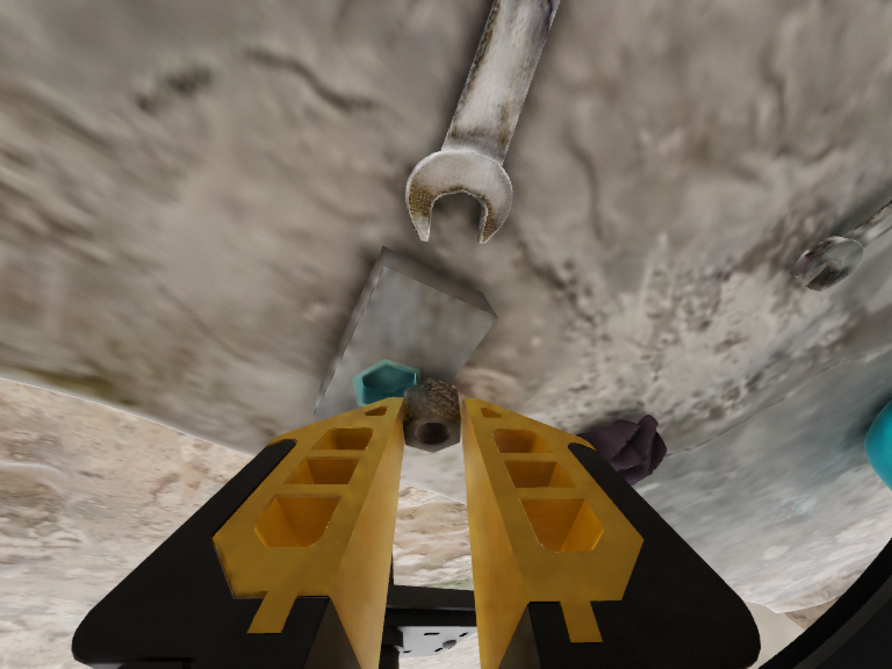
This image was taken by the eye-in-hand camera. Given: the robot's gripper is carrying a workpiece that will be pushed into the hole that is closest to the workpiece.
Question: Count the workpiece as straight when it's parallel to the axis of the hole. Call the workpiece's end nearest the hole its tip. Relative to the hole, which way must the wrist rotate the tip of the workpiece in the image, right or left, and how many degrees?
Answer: Left, 6 degrees
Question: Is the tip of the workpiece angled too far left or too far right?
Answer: Too far right
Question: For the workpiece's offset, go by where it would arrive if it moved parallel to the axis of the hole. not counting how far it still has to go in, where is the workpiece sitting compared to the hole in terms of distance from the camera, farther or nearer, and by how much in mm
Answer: farther, 5 mm
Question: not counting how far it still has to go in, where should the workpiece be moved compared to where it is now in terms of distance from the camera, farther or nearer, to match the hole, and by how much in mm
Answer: nearer, 5 mm
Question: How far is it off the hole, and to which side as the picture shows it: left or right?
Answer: 14 mm to the right
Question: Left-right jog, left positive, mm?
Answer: 14 mm
